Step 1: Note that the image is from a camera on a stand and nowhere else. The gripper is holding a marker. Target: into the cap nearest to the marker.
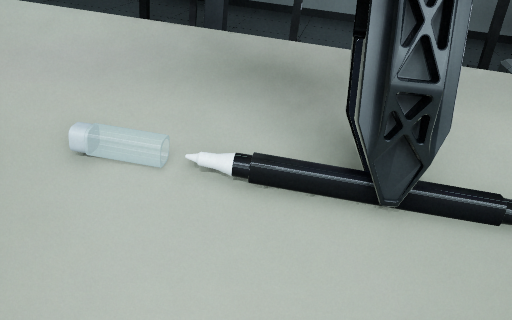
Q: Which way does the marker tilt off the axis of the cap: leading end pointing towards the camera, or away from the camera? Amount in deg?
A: Towards, 1.0 deg
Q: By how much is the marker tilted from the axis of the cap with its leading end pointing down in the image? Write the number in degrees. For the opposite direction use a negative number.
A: -0.2
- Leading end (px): (184, 155)
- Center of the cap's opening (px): (164, 151)
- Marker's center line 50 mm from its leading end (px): (328, 180)
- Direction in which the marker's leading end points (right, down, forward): [-0.98, -0.17, 0.07]
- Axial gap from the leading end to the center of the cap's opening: 7 mm
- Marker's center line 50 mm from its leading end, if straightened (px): (328, 180)
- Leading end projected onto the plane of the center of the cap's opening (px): (164, 152)
